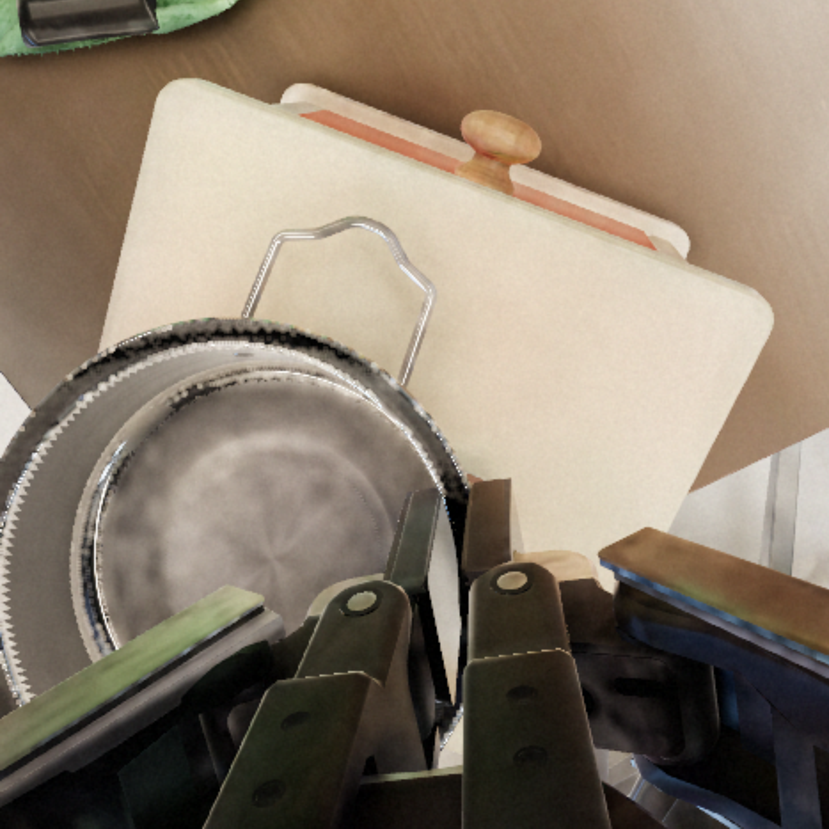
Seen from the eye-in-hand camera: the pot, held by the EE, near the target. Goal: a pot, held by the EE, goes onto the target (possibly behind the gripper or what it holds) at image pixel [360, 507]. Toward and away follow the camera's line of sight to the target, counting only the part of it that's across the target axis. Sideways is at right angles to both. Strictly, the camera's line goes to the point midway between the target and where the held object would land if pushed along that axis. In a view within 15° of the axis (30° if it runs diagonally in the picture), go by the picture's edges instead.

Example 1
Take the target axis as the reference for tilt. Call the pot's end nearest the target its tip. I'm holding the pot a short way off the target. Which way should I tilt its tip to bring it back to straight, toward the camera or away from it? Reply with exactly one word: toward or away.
toward

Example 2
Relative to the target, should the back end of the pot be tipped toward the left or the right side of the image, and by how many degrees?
Toward the right side, 11 degrees

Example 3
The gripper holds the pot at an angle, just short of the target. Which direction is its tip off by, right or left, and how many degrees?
Right, 11 degrees

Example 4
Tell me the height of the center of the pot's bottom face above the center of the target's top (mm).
32.2 mm

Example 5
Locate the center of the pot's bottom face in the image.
x=273, y=559

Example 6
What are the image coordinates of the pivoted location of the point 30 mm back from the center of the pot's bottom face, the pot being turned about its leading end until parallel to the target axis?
x=226, y=645

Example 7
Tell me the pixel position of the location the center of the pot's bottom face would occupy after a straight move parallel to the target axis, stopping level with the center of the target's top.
x=309, y=491

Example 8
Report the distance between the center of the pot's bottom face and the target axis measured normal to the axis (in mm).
13.4 mm
